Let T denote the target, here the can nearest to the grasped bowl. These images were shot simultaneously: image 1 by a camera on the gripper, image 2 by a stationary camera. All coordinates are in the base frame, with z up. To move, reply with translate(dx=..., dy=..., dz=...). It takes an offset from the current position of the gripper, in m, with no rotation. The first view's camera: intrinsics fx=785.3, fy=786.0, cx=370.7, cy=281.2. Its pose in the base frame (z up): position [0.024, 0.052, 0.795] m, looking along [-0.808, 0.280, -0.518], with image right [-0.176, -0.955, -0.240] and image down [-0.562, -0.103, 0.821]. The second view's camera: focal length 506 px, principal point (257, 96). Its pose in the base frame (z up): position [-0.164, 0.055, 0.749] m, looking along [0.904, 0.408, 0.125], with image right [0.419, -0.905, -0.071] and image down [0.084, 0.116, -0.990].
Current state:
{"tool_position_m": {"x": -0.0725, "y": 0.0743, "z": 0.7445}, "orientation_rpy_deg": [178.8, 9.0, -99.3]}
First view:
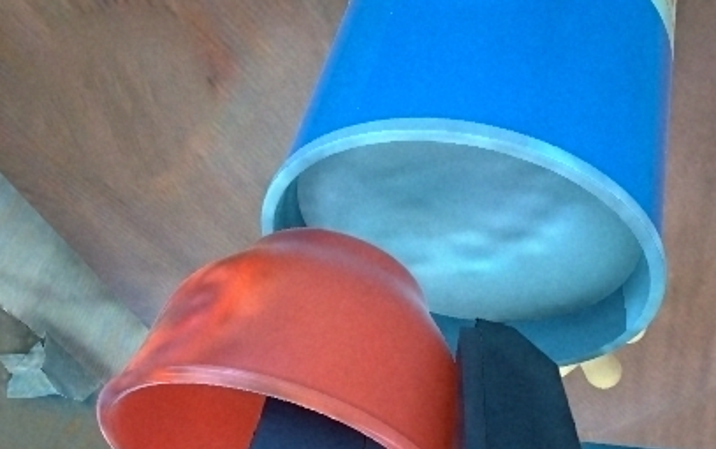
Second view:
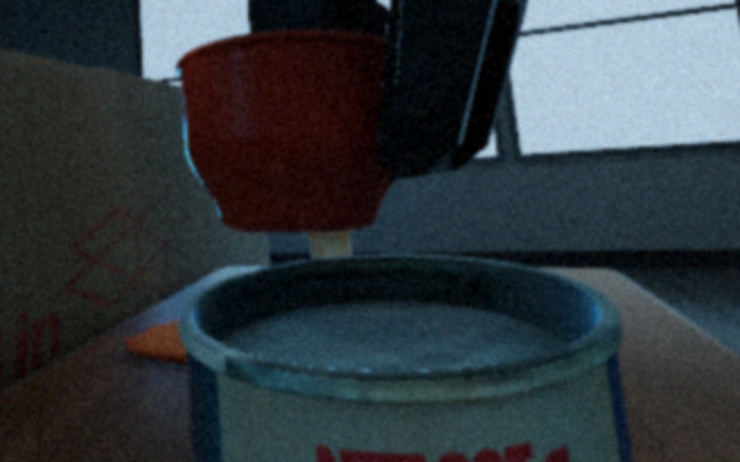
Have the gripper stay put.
translate(dx=0.0000, dy=0.0000, dz=0.0000)
